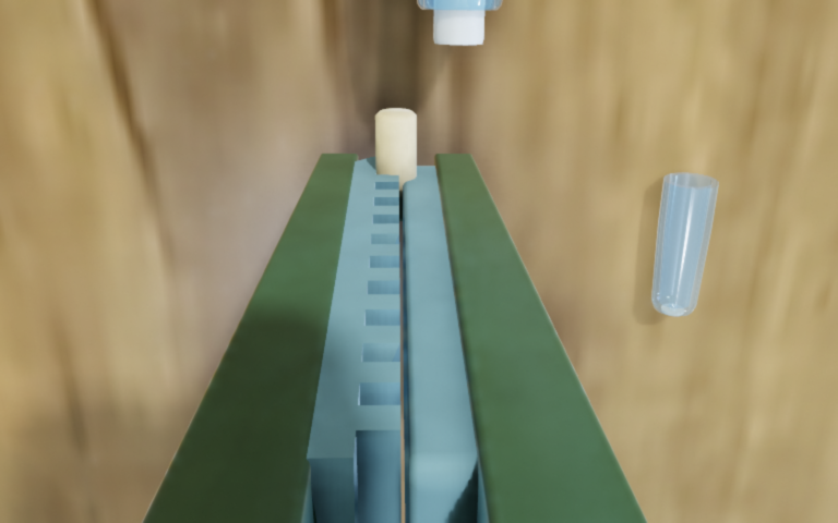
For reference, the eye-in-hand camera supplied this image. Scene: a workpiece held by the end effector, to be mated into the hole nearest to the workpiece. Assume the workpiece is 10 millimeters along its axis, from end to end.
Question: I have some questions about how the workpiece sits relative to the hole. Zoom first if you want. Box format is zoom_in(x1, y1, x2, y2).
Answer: zoom_in(260, 0, 570, 310)
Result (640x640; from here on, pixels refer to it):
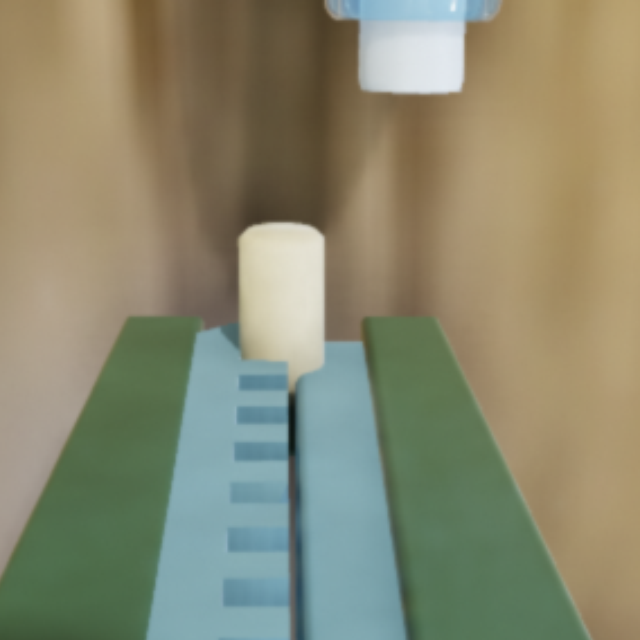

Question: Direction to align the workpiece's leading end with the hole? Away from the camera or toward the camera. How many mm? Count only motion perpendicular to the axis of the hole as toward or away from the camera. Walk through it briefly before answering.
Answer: Leading end at [281, 231], hole at [410, 89]
Gap along the axis ≈ 5.7 mm
Pushed straight in, it lands at [280, 91]
Its miss has a component of 2.7 px toward the camera
Scale that way ≈ 1.58 px/mm
Offset = 2.7 / 1.58 = 1.7 mm
Final answer: 1.7 mm away

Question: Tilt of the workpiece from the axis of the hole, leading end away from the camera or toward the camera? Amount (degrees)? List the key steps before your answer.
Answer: Leading end at [281, 231]
10 mm back along its center line: [282, 454]
If it were straight, that would be at [281, 462]
The difference has a component of 6.6 px away from the camera
At about 6.2 px/mm, that's 6.6 / 6.2 = 1.1 mm
Its tail end leans asin(1.1 / 10) = 6° that way, so its leading end points toward the camera
Final answer: 6 degrees toward

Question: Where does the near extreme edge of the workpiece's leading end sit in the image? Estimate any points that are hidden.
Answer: [279, 242]

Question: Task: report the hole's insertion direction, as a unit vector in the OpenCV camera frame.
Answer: [0.01, -0.95, -0.31]

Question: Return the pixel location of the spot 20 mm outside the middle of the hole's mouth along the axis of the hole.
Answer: [401, 545]

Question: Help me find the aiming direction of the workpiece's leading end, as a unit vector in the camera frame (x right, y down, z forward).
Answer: [0.00, -0.91, -0.41]
